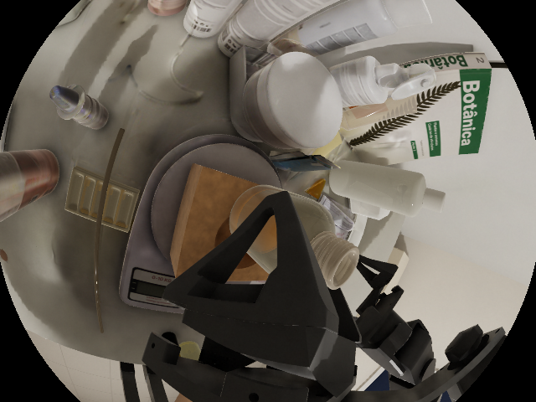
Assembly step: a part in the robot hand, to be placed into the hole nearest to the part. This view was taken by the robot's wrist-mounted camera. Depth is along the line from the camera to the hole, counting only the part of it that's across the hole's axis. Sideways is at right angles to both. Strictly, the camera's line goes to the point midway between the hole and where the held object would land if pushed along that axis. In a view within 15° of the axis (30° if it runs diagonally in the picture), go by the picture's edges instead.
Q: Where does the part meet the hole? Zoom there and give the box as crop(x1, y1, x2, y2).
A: crop(130, 90, 370, 330)
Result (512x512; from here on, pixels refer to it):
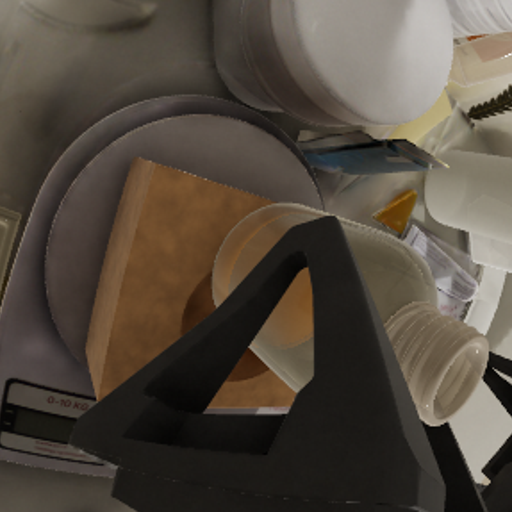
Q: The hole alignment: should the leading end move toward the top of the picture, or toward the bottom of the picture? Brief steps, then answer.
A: Leading end at (274, 271), hole at (248, 321)
Gap along the axis ≈ 2.6 mm
Pushed straight in, it lands at (271, 269)
Its miss has a component of 55.4 px toward the top of the picture
Scale that way ≈ 2.53 px/mm
Offset = 55.4 / 2.53 = 21.9 mm
Final answer: down
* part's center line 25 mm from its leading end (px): (312, 294)
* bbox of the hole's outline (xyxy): [181, 253, 307, 381]
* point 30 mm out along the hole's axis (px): (288, 357)
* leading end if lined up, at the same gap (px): (251, 324)
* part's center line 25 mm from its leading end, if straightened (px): (311, 294)
